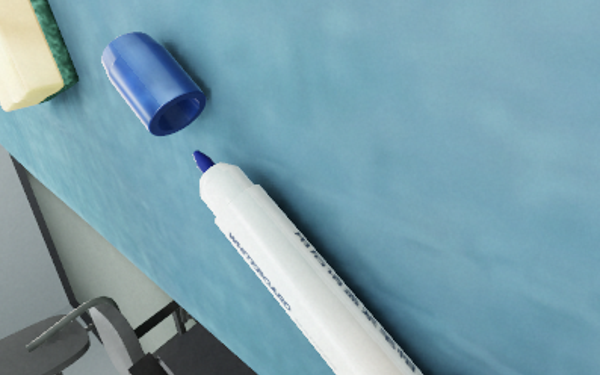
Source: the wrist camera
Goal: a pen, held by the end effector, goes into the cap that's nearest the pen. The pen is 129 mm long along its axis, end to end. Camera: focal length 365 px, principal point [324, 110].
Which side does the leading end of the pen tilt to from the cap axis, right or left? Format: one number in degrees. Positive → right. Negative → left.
-1

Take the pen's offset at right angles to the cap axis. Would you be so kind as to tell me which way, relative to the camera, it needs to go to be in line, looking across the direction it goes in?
Toward the camera

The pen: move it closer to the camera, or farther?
Closer
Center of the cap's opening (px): [179, 114]
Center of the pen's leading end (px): [195, 152]
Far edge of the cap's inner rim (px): [185, 123]
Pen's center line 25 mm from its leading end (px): [248, 216]
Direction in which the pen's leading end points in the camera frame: [-0.68, -0.69, 0.25]
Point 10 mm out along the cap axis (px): [198, 138]
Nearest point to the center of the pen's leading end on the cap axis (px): [202, 143]
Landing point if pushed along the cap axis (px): [172, 123]
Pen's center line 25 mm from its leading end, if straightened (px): [247, 217]
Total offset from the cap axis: 3.7 mm
